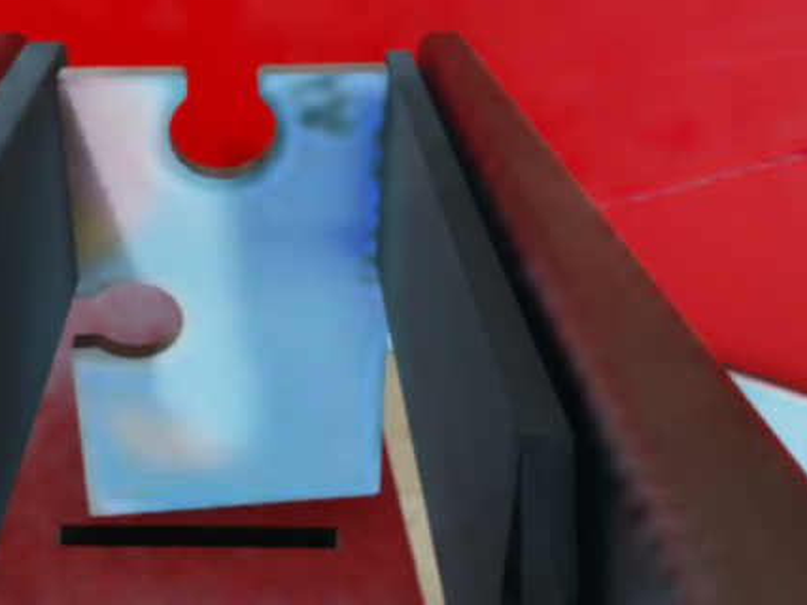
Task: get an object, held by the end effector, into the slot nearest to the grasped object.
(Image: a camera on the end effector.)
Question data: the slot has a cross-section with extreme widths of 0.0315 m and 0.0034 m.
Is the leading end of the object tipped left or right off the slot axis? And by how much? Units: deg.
1° right

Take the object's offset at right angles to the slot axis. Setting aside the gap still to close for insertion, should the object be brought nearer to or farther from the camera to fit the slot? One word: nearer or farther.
farther

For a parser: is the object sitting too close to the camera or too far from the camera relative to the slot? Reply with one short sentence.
It is too close to the camera.

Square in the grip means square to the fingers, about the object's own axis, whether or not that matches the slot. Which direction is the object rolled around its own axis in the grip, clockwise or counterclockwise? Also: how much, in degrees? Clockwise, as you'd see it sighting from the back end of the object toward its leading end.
3° counterclockwise

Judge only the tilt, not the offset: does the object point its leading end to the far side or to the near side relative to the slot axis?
Far side

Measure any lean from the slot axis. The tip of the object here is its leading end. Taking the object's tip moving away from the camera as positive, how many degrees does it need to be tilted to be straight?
-15°

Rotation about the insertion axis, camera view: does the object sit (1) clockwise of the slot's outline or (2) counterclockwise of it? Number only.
2

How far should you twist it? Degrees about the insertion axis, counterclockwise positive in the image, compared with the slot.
-3

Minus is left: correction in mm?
-3.7 mm

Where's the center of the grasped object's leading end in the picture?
(232, 503)

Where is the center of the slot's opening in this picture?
(198, 536)

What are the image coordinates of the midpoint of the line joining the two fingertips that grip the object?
(225, 155)

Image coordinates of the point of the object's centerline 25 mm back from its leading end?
(232, 314)

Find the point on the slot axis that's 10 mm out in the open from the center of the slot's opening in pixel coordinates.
(198, 455)

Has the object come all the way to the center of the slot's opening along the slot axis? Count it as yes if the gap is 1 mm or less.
No

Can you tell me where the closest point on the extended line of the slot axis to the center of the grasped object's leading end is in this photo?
(198, 466)

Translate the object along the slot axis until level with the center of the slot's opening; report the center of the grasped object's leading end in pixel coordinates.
(231, 576)

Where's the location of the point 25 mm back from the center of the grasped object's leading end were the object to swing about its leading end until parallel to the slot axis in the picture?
(235, 275)
